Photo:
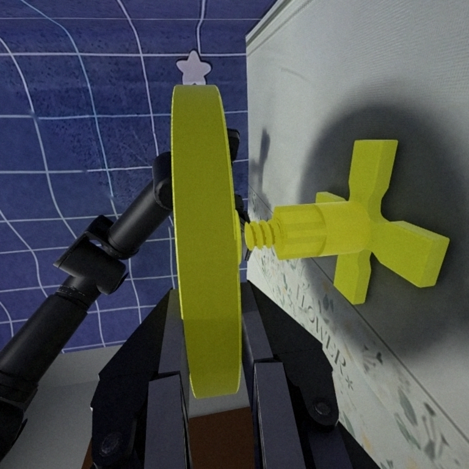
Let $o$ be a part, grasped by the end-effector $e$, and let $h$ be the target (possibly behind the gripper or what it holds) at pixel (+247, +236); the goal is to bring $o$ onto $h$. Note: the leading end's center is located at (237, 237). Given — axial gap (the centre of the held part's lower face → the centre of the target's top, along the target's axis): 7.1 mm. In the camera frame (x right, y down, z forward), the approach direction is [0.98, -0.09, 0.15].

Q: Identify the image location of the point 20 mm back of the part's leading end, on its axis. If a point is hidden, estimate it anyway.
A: (210, 239)
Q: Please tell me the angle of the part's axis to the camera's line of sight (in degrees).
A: 82°
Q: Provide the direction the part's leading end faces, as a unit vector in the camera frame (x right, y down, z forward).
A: [0.99, -0.07, 0.12]
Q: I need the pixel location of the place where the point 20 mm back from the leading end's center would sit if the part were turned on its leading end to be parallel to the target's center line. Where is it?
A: (210, 239)
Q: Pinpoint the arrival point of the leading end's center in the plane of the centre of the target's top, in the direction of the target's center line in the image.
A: (246, 236)
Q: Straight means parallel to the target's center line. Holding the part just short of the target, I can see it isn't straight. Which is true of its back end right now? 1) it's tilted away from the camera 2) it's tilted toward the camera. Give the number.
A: 1
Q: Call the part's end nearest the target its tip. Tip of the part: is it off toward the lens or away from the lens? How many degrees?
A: Toward the lens, 2°
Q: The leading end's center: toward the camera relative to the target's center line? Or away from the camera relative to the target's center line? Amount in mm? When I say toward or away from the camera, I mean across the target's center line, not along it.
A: Can't tell exactly from this view: probably between 7.0 mm toward and 9.0 mm away. A closer look or another angle would help.
